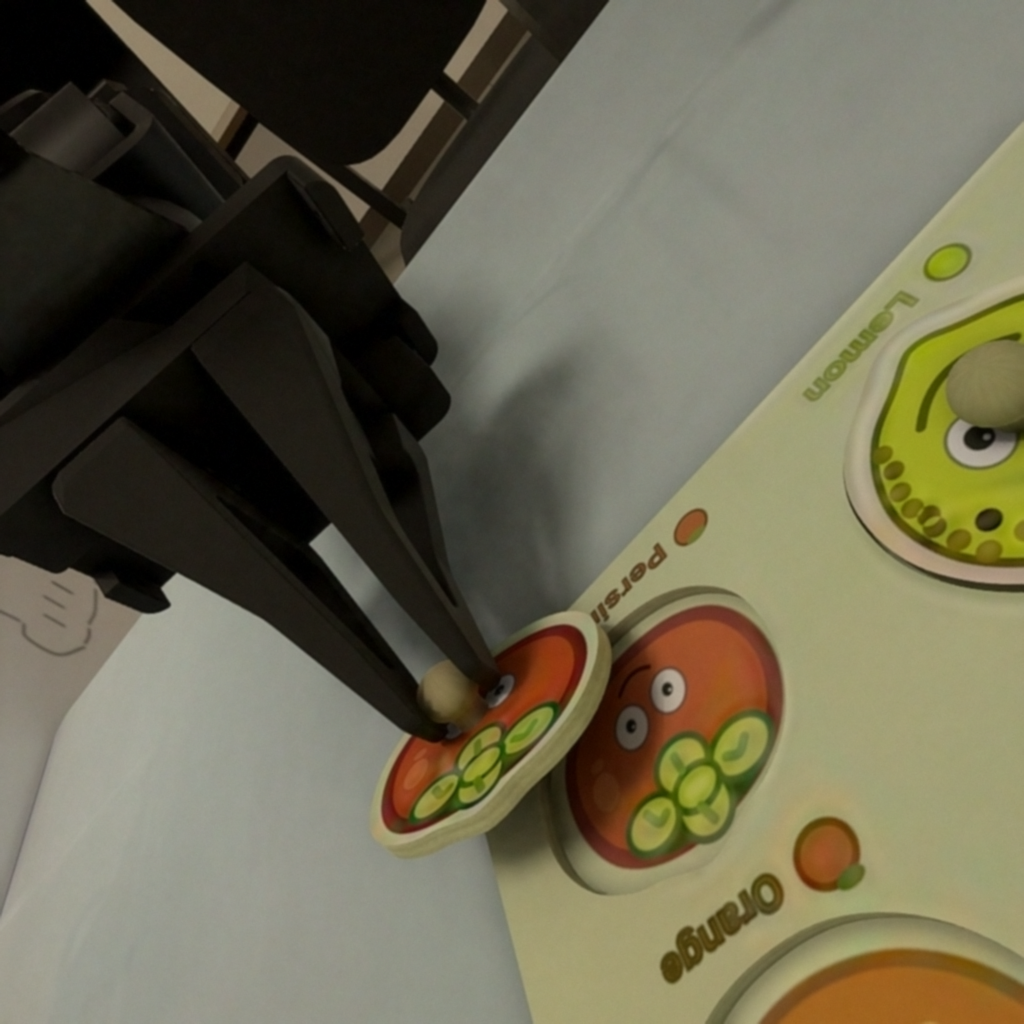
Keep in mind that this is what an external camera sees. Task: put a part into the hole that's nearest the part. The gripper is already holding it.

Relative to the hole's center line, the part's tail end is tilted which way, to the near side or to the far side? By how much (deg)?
10° to the far side

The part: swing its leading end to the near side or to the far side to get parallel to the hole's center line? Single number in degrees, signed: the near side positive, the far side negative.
-10

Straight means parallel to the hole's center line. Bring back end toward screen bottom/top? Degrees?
Toward screen bottom, 20°

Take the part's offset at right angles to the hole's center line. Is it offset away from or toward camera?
Away

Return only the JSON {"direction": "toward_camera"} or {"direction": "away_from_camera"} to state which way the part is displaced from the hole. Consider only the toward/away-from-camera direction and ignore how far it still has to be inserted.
{"direction": "away_from_camera"}

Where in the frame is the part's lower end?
(494, 733)

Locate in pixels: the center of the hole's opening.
(646, 730)

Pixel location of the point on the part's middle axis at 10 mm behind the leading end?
(457, 697)

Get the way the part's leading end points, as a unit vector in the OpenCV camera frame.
[0.65, 0.71, 0.26]

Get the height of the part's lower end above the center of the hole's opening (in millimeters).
13.5

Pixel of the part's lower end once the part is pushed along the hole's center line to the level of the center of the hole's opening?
(548, 754)
